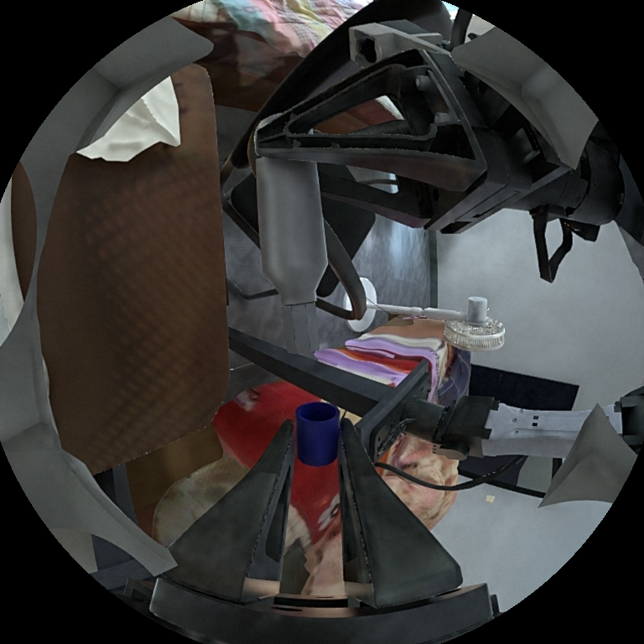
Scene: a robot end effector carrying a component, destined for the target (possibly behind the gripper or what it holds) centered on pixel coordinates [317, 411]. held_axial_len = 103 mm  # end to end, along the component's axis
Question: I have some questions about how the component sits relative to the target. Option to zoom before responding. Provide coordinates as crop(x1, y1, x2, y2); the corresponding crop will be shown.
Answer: crop(150, 240, 390, 480)
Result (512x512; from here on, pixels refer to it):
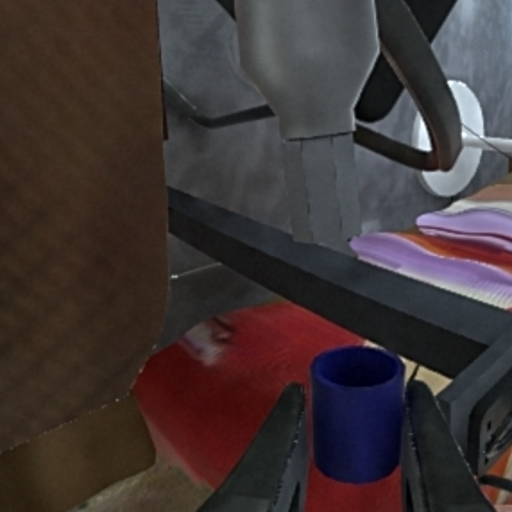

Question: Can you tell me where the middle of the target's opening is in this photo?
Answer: (358, 366)

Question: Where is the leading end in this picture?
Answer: (327, 234)

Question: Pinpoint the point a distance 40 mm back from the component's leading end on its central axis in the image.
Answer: (304, 21)

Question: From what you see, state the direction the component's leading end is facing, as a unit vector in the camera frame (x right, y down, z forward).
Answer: [0.10, 0.99, 0.12]

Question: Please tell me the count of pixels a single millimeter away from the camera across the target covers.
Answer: 2.5

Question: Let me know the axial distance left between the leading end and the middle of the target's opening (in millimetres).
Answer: 23.5 mm

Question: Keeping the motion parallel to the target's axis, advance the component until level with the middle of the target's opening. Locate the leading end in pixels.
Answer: (328, 346)

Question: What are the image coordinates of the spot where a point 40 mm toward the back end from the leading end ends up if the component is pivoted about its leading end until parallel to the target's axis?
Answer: (331, 19)

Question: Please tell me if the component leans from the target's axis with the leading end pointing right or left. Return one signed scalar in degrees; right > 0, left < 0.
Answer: +7

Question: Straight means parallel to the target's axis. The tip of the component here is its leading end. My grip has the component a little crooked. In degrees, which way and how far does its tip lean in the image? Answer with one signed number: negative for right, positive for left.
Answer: -7°

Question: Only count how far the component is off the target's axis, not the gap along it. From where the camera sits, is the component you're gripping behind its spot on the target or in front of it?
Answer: Behind

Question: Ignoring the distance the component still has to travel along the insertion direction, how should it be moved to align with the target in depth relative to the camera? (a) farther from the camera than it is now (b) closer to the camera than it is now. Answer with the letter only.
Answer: b

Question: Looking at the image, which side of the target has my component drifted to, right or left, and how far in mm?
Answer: Left, 5.8 mm

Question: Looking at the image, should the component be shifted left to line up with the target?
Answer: No
